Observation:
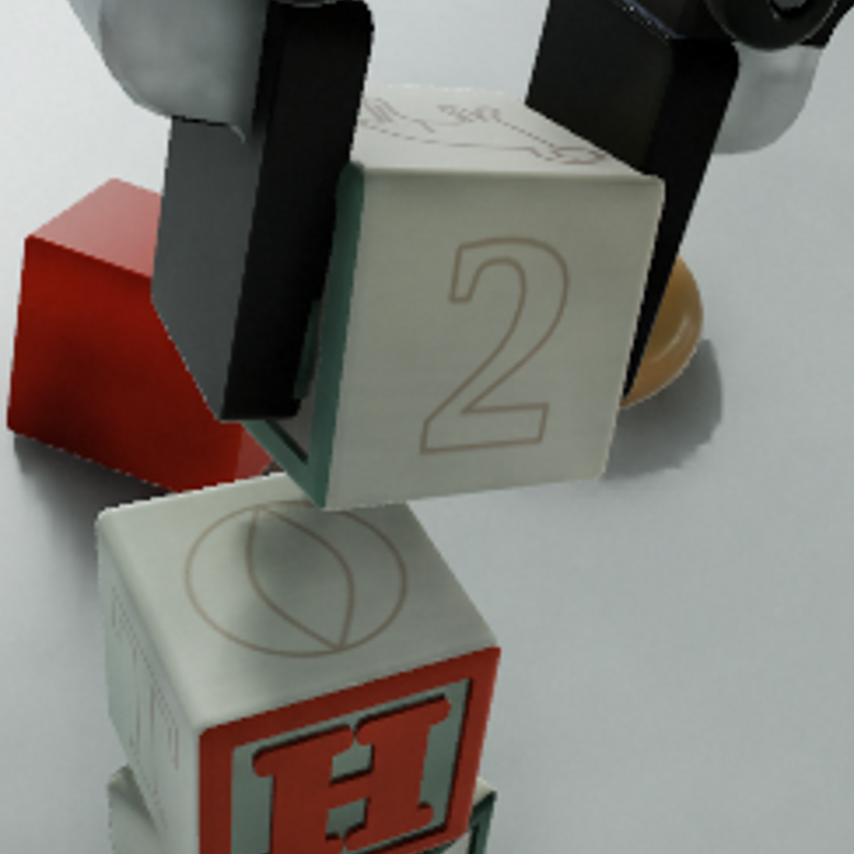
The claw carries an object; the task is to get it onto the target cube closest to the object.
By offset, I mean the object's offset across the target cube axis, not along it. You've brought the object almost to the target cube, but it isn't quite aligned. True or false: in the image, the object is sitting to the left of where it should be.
False
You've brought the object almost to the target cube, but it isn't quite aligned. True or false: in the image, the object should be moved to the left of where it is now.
True
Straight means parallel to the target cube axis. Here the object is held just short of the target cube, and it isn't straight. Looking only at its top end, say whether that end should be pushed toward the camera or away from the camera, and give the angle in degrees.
Toward the camera, 13.9°
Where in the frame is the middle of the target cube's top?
(297, 574)
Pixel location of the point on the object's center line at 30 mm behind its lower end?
(442, 128)
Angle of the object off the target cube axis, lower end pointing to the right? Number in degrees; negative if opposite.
-2.5
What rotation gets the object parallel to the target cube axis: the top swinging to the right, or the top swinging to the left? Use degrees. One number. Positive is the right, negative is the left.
-2.5
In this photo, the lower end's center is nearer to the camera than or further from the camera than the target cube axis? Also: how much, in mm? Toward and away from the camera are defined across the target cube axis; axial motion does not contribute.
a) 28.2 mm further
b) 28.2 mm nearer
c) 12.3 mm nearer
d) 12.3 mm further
d
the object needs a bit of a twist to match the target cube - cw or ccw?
cw
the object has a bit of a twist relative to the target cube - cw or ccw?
ccw
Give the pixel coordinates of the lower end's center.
(398, 430)
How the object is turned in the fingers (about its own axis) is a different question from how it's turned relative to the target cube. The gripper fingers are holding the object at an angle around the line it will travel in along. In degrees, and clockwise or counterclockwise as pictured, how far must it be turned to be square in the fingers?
2.9 degrees, clockwise
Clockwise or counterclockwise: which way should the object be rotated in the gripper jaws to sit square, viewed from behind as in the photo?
Clockwise
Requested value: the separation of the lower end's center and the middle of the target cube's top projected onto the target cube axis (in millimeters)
8.9 mm
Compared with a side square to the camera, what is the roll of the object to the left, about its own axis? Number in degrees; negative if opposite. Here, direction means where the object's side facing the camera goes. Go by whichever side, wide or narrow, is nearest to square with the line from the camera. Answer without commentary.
-31.1
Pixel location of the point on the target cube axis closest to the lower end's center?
(301, 505)
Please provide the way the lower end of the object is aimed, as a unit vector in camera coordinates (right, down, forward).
[-0.20, 0.87, 0.45]
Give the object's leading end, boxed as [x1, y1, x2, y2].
[190, 361, 608, 518]
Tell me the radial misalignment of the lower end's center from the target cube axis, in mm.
14.9 mm
